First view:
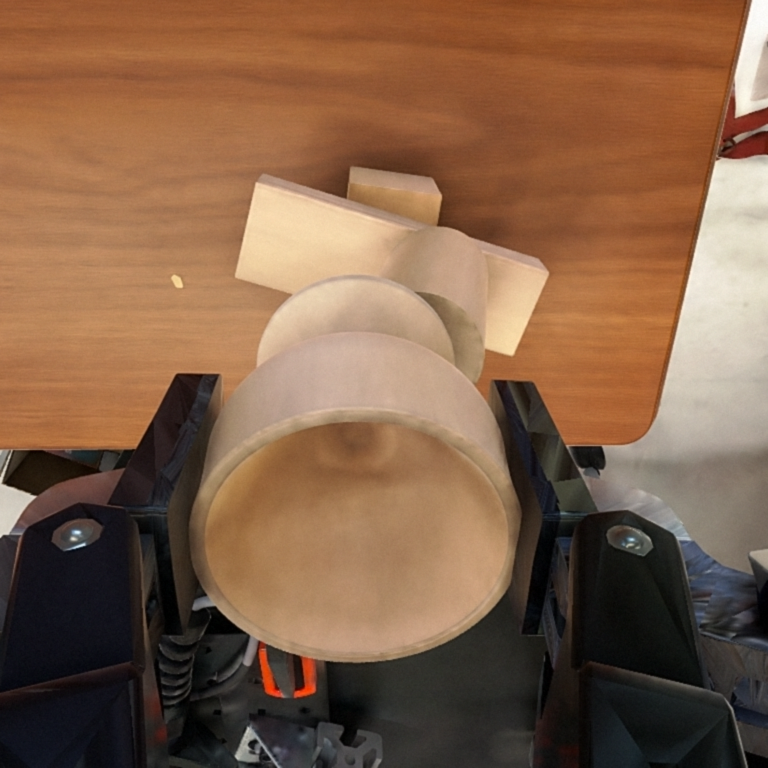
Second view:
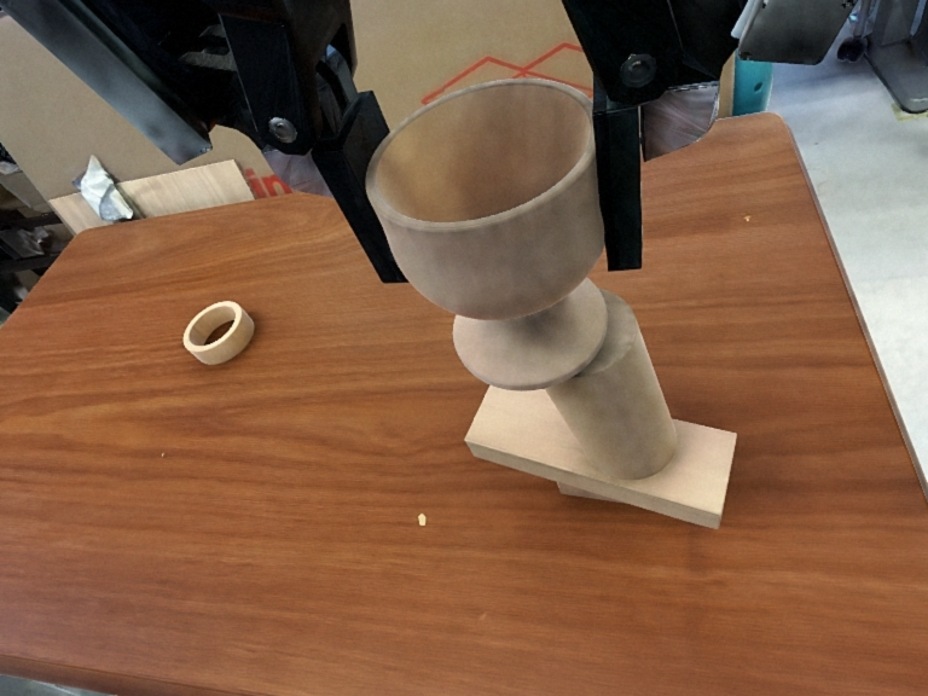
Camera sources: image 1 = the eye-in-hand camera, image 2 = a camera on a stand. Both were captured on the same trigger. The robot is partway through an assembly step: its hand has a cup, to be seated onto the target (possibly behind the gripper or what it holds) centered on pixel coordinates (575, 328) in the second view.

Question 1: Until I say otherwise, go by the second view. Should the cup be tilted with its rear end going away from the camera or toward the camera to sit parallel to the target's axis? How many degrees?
1.4° away
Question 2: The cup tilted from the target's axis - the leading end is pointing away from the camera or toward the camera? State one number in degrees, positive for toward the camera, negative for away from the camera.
-1.4
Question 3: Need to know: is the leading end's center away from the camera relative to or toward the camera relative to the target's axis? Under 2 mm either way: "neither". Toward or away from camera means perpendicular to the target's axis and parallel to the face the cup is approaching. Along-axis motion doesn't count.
away
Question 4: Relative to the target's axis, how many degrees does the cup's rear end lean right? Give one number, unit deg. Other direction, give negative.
0.8
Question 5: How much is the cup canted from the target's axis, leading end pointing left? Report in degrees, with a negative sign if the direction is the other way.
0.8
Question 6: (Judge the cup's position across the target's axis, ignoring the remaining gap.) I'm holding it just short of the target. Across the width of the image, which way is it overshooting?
To the left.
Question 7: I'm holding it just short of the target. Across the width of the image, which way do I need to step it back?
To the right.
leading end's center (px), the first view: (356,364)
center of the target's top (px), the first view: (413,360)
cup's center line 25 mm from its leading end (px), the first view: (357,426)
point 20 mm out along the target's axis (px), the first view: (419,405)
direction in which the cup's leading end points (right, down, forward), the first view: [-0.04, -0.48, 0.88]
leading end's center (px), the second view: (529,328)
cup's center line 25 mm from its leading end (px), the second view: (511,264)
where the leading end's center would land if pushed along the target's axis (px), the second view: (530,332)
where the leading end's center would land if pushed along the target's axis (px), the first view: (356,360)
